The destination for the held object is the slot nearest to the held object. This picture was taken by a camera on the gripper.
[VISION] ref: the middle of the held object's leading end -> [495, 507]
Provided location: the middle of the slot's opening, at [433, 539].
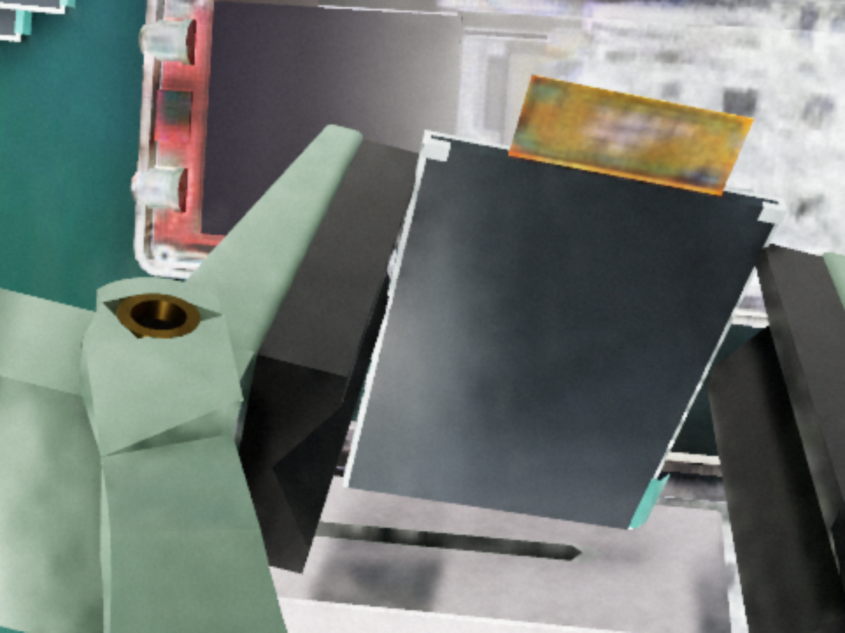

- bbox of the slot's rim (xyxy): [287, 519, 582, 559]
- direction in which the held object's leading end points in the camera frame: [-0.21, 0.78, 0.60]
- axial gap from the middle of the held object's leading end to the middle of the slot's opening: 10.6 mm
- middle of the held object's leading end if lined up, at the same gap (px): [432, 486]
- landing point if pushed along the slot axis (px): [494, 561]
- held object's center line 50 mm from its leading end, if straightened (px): [503, 201]
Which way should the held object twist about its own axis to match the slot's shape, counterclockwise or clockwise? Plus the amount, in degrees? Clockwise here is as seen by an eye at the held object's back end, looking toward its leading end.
clockwise, 7.4°
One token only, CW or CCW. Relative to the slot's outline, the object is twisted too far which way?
CCW
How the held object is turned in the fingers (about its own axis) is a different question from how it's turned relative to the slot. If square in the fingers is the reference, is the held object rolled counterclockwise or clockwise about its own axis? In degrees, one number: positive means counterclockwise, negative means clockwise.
7.2
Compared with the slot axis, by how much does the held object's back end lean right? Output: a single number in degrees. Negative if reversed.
11.3
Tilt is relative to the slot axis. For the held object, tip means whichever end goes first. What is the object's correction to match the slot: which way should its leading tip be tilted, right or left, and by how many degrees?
Right, 11.3 degrees
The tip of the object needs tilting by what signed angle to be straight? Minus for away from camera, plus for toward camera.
+9.0°
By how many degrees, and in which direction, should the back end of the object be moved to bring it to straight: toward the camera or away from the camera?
9.0°, away from the camera
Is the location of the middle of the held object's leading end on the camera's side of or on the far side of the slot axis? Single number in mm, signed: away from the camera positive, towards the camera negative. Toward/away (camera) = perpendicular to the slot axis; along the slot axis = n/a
-4.5
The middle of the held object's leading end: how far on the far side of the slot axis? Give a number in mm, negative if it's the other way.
-4.5
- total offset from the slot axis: 10.2 mm
